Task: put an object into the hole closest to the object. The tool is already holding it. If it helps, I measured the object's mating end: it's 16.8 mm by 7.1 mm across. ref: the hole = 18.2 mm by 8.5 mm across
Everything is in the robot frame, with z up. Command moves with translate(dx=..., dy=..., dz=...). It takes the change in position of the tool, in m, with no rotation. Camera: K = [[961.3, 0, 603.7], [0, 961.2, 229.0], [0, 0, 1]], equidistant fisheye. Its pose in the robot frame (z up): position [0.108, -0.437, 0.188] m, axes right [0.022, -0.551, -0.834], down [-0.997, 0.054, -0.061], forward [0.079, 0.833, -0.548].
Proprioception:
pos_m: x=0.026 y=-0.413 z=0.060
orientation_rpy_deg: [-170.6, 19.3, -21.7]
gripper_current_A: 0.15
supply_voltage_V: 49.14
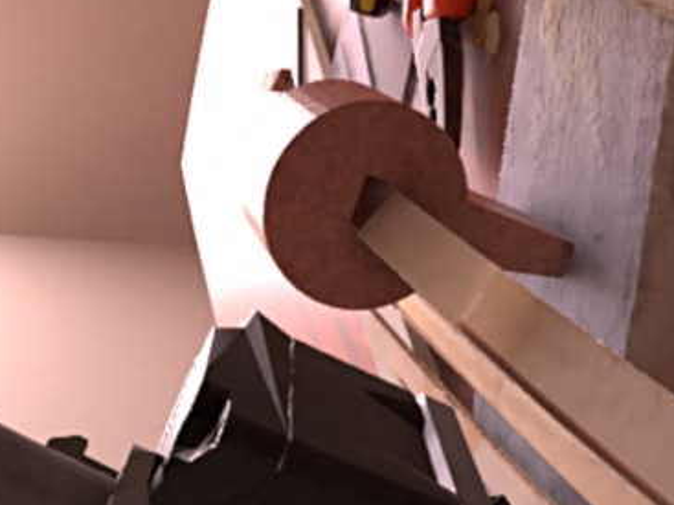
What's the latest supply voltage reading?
49.14 V
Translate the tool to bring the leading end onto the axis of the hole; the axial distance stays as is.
translate(dx=0.002, dy=-0.001, dz=0.004)
